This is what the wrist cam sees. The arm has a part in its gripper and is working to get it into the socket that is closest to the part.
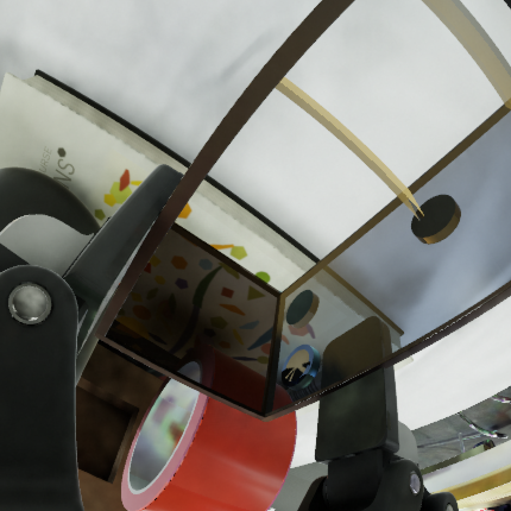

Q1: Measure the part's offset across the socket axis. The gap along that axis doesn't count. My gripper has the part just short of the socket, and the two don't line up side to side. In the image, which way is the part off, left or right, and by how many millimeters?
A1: Right, 12 mm

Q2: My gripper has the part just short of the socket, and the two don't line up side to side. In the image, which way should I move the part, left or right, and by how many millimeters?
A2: Left, 12 mm

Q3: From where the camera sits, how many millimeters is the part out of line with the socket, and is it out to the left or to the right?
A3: 12 mm, to the right

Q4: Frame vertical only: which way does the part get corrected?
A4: Toward the bottom
